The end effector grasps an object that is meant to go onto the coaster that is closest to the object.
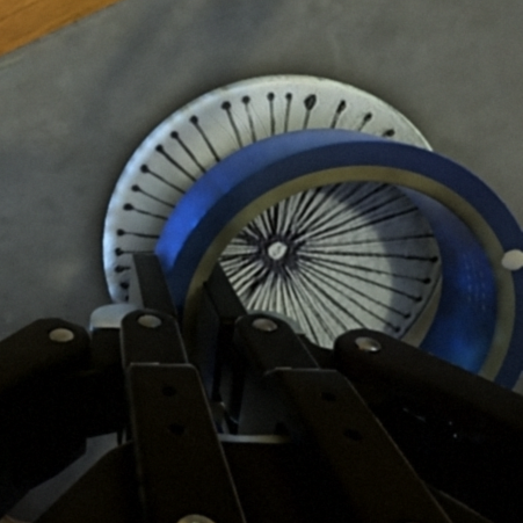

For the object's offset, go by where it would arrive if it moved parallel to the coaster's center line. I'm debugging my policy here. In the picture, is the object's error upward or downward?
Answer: Downward

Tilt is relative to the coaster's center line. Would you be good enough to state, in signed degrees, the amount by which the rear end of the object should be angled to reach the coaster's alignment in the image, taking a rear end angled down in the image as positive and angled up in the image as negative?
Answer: +6°
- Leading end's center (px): (311, 290)
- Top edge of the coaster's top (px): (295, 76)
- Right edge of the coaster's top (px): (452, 254)
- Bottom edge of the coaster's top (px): (260, 399)
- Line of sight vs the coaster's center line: 28 degrees
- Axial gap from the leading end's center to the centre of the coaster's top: 9.2 mm
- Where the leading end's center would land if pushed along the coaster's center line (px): (300, 277)
